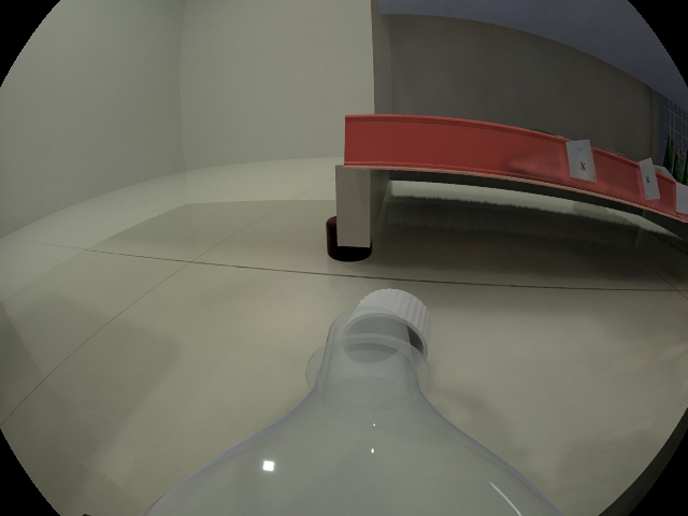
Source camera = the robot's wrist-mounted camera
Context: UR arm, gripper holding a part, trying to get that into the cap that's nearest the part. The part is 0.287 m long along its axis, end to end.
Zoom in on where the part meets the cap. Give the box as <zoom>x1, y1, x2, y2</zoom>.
<zoom>170, 206, 480, 516</zoom>
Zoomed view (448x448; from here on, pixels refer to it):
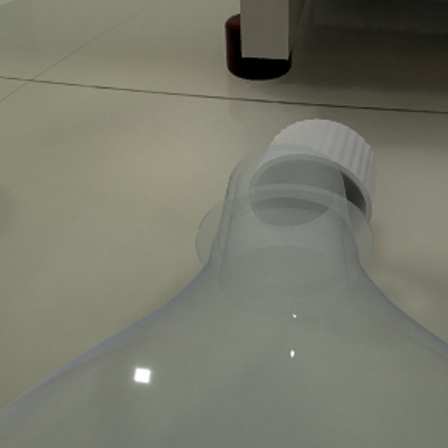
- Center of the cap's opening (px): [308, 206]
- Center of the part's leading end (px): [286, 191]
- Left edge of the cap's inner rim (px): [254, 185]
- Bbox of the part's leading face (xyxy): [228, 143, 343, 231]
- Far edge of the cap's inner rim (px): [293, 240]
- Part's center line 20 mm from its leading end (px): [283, 264]
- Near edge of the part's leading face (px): [301, 145]
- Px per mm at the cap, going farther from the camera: 3.0
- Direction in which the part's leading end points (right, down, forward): [0.09, -0.40, 0.91]
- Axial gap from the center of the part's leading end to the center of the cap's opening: 4.9 mm
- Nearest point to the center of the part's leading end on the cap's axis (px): [303, 220]
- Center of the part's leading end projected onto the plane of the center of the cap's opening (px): [292, 177]
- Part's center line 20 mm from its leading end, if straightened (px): [254, 261]
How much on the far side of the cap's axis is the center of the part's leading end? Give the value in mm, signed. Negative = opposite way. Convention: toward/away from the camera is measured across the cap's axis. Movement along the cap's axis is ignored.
-6.6
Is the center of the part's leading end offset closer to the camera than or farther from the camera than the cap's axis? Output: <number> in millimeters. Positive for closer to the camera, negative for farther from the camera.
+6.6
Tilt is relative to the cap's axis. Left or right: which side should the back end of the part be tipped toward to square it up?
Left
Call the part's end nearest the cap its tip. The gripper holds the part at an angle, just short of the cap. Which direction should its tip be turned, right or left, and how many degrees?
Right, 14.5 degrees
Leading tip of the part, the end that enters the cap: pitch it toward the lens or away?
Toward the lens
